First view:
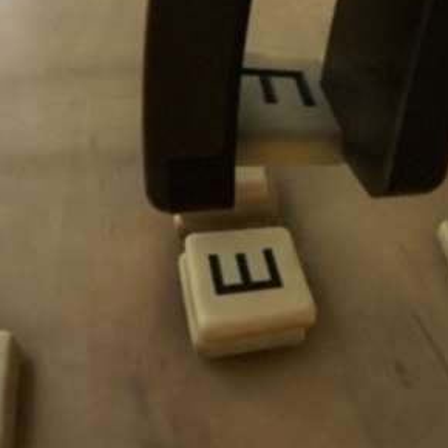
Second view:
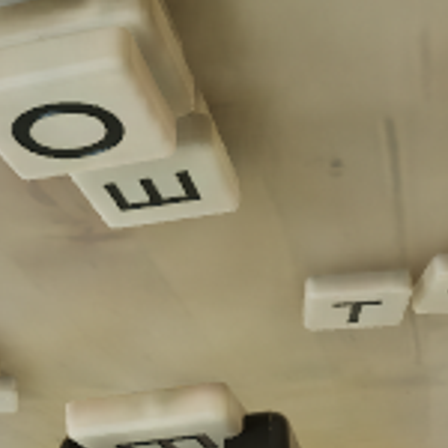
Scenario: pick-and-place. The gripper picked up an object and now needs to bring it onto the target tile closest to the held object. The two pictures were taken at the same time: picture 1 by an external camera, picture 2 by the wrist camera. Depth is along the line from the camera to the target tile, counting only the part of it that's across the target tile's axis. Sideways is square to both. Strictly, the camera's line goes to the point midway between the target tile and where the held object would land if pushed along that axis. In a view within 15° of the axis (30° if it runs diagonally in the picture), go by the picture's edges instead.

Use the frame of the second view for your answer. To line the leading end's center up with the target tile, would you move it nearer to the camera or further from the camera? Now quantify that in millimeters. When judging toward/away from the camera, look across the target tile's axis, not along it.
further, 0.3 mm

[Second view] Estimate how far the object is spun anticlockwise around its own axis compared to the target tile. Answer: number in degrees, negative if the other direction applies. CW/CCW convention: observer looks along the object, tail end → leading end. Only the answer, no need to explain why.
-0.4

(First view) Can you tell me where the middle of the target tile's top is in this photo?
[247, 271]

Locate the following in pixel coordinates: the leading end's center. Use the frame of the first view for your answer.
[259, 117]

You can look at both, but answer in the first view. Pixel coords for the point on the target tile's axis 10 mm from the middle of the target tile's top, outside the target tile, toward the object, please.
[248, 228]

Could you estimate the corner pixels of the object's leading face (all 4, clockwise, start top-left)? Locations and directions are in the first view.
[184, 73], [314, 80], [352, 166], [188, 168]

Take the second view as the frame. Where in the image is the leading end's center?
[164, 411]

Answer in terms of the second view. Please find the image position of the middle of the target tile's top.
[155, 191]

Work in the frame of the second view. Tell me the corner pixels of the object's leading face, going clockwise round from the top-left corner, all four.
[62, 400], [225, 379], [255, 421], [113, 438]

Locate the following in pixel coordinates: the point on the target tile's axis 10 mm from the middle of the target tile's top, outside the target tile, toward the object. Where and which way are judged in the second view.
[158, 263]

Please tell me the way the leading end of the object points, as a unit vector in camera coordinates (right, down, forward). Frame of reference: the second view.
[-0.06, -0.96, 0.28]

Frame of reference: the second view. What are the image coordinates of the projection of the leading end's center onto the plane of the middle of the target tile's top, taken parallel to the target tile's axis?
[157, 190]

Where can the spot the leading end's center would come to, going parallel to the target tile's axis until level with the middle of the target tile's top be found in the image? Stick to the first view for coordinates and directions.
[248, 270]

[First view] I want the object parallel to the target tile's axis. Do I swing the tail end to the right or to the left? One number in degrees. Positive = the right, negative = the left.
-1.5
